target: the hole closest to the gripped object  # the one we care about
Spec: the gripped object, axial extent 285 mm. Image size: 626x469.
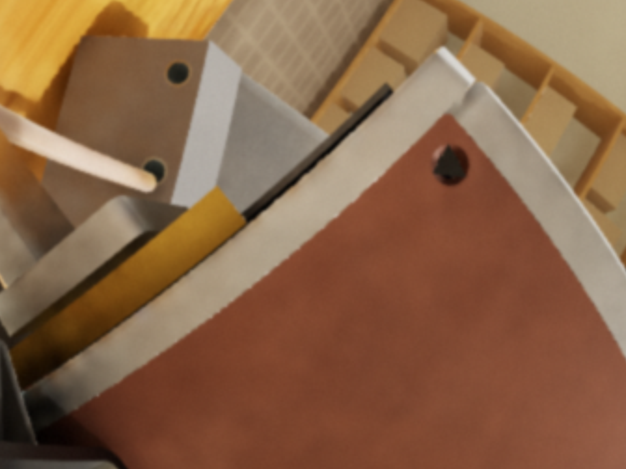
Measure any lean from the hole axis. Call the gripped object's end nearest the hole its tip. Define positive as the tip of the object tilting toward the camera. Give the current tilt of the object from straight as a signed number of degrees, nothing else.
-5
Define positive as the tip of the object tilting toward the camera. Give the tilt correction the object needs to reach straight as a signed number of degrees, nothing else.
5
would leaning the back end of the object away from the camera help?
yes
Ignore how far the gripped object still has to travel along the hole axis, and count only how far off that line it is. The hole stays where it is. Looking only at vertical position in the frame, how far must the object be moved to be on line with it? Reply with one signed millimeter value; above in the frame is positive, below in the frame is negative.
+5.6 mm
